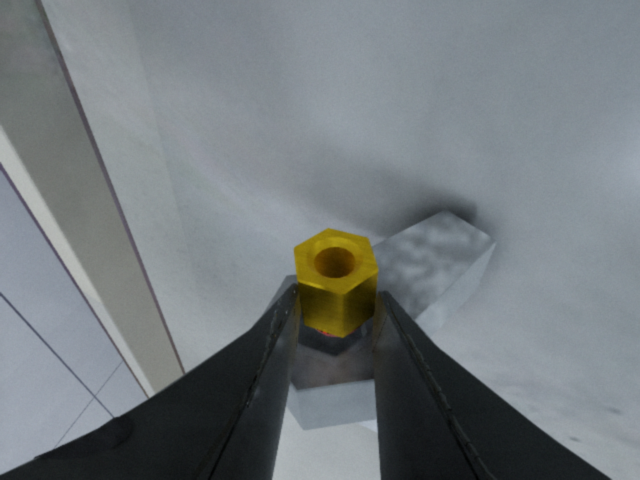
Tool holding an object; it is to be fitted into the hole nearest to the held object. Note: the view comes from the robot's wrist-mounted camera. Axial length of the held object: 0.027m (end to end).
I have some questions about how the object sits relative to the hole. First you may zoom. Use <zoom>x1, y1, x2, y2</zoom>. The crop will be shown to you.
<zoom>270, 200, 480, 410</zoom>
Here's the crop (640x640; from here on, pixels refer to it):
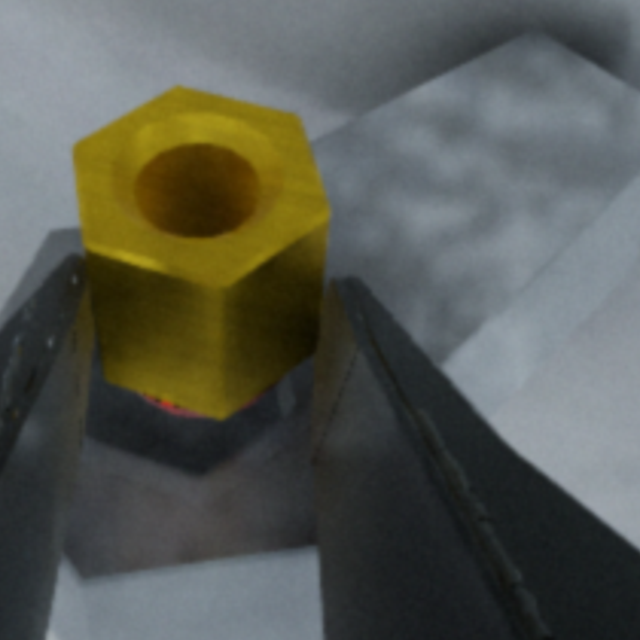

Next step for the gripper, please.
Move the object 2.5 mm to the left and 1.9 mm further from the camera. Then guide it straight in.
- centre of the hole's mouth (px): [180, 367]
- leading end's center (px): [202, 343]
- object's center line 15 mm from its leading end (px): [199, 256]
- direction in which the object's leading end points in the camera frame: [0.05, 0.71, 0.71]
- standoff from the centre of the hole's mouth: 7.3 mm
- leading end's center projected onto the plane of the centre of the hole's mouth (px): [202, 381]
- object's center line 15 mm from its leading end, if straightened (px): [202, 255]
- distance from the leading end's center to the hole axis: 3.1 mm
